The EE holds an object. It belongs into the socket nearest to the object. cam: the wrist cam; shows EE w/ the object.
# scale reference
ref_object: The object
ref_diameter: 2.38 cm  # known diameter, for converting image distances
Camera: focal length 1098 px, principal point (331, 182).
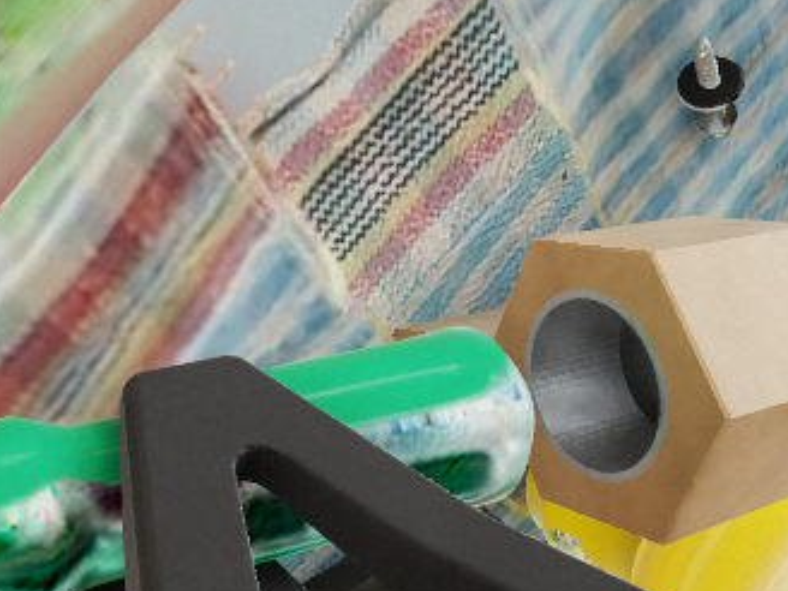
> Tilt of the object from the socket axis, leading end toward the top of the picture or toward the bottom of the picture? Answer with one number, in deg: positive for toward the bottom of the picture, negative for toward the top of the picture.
1

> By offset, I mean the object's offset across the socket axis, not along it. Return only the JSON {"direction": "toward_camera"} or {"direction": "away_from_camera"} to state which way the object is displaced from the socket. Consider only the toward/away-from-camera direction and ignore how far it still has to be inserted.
{"direction": "toward_camera"}

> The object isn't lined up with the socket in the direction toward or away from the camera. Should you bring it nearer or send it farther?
Farther

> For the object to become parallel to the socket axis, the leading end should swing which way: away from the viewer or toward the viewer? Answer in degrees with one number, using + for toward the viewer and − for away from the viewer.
3

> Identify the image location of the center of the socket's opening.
(591, 385)

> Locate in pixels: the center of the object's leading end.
(495, 407)

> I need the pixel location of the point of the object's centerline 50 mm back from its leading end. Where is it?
(171, 479)

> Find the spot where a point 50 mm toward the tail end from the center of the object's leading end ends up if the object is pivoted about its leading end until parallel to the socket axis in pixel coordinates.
(163, 490)

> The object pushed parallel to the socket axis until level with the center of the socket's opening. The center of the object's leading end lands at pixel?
(624, 374)
